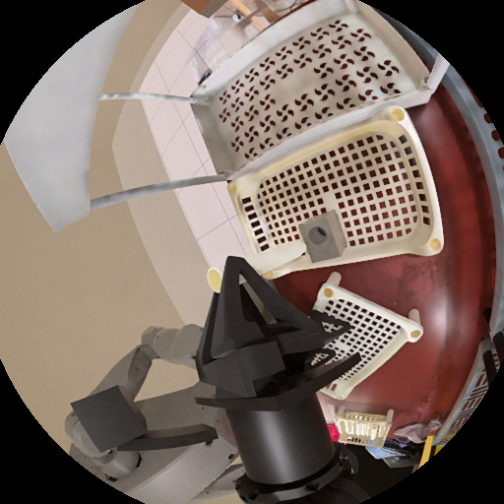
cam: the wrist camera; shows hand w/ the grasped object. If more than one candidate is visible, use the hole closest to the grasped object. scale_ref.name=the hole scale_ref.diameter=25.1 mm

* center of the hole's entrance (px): (317, 235)
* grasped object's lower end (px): (301, 247)
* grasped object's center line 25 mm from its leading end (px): (292, 250)
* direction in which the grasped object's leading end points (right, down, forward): [0.64, -0.19, 0.74]

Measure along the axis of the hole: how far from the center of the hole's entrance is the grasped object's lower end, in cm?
Can't tell exactly from this far: probably 0.90 to 3.50 cm. A closer look would settle it.
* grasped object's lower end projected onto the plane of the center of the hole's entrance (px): (305, 243)
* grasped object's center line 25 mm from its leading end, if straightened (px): (293, 254)

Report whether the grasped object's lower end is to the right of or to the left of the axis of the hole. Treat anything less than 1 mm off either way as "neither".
left

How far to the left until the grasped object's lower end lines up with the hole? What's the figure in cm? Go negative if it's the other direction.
-1.48

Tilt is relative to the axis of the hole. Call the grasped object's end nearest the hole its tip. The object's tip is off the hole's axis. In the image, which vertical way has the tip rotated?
Down

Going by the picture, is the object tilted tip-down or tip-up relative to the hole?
tip-down

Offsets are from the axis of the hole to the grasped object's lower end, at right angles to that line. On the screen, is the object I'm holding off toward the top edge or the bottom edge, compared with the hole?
bottom

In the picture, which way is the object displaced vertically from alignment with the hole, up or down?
Down

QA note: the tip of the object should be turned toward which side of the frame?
Left
